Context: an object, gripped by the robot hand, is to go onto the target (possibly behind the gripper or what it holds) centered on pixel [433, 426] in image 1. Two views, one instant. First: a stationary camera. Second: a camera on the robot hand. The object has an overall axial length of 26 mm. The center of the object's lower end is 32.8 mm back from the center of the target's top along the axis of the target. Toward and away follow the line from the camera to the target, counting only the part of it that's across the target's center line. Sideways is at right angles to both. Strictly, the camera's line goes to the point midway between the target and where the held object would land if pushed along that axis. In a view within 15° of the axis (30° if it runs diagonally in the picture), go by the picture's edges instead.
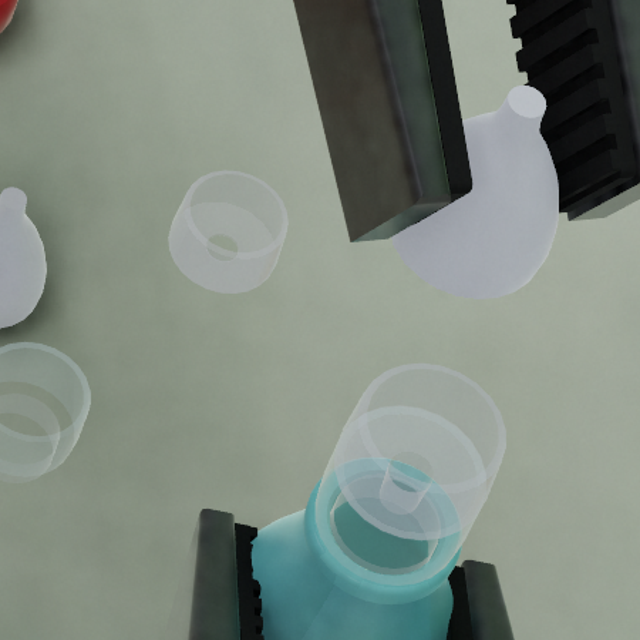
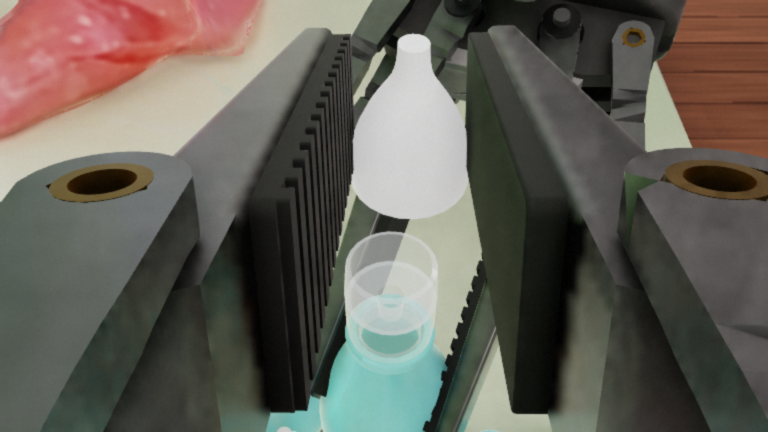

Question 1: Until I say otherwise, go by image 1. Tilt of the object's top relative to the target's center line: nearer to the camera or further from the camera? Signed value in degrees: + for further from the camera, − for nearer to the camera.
0
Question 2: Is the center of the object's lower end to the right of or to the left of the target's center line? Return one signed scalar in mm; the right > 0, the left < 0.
-6.9
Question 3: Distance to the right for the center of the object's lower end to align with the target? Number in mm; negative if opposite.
6.9
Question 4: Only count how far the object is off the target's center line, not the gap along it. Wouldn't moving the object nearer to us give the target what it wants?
Yes
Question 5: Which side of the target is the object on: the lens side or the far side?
the far side
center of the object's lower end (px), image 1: (466, 231)
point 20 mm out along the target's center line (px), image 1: (477, 338)
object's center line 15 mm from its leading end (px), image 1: (500, 158)
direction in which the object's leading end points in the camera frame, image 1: [-0.28, 0.56, 0.78]
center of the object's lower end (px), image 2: (409, 176)
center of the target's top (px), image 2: (391, 265)
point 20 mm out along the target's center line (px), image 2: (392, 197)
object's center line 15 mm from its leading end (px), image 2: (412, 105)
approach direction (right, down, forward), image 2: [0.00, 0.68, 0.74]
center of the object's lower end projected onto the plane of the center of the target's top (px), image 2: (405, 293)
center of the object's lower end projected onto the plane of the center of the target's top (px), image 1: (394, 379)
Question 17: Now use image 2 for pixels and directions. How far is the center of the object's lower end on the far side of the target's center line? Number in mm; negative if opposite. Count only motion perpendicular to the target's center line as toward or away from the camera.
-7.3
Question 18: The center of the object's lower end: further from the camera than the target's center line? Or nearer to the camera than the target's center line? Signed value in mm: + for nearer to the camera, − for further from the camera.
7.3
